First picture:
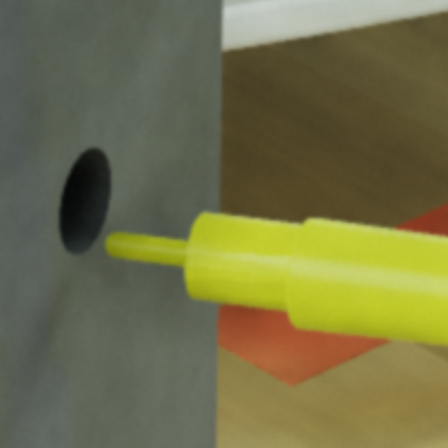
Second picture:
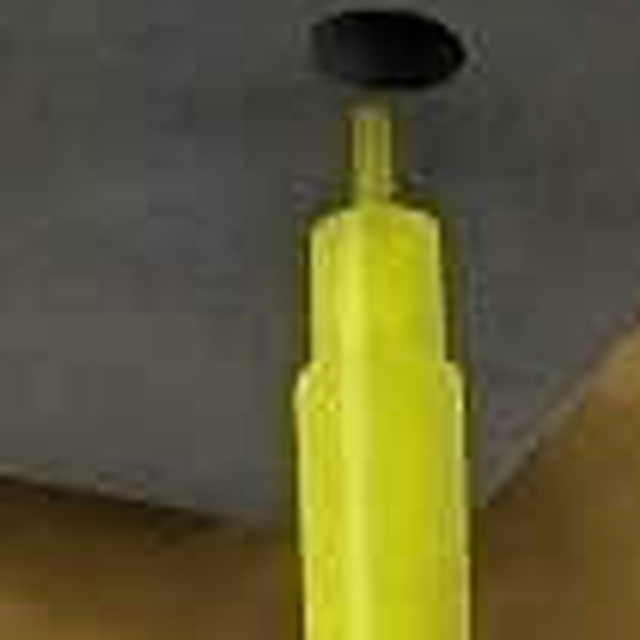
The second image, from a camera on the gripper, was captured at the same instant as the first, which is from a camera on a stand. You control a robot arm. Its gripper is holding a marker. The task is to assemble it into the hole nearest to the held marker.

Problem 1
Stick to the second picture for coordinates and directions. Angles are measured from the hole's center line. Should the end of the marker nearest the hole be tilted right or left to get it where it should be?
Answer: right
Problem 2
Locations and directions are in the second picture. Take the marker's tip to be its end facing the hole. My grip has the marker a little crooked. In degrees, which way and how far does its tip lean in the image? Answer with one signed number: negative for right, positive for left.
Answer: 8°
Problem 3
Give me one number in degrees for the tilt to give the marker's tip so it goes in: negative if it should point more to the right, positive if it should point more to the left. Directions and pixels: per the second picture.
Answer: -8°
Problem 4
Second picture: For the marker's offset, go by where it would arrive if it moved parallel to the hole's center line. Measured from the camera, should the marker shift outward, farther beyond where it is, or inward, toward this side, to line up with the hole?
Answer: Inward
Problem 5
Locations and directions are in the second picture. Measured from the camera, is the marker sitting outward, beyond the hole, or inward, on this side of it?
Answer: Outward
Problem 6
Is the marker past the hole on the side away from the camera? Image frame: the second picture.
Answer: Yes
